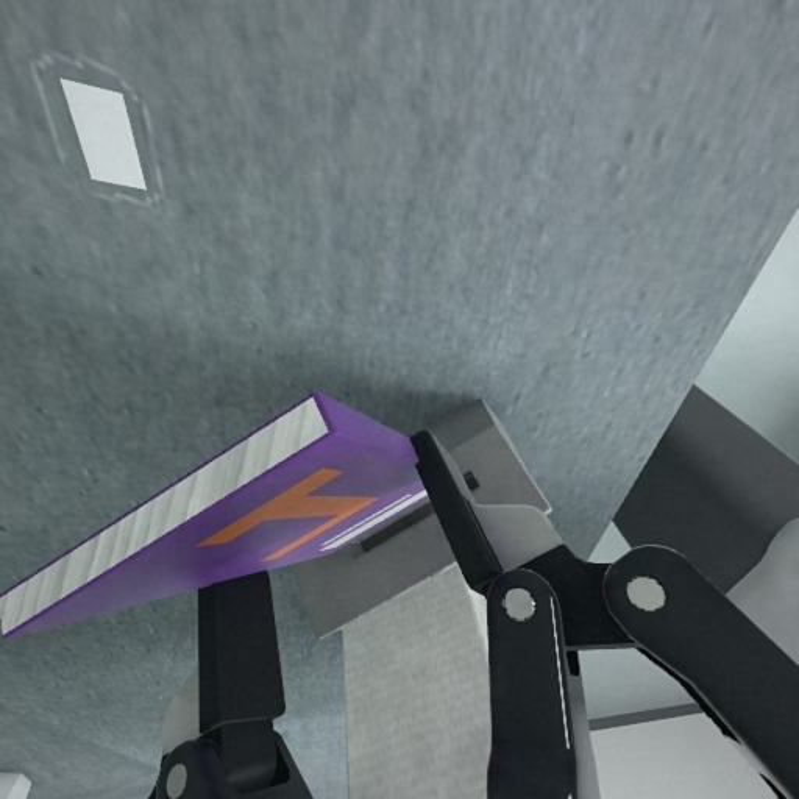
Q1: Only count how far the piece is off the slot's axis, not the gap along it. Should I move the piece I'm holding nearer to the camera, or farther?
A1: I should move it nearer.

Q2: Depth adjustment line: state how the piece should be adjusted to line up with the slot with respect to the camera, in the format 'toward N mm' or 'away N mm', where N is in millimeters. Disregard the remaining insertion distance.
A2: toward 4 mm

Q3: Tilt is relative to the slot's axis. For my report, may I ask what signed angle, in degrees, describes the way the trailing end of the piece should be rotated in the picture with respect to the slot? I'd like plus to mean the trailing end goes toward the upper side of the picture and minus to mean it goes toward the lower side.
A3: +4°

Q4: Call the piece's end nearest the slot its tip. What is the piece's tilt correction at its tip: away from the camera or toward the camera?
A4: The tip needs 2° toward the camera.

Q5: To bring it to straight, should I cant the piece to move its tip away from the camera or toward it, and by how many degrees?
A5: Tip toward the camera, 2°

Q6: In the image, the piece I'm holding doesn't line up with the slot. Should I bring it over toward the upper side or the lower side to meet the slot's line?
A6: lower
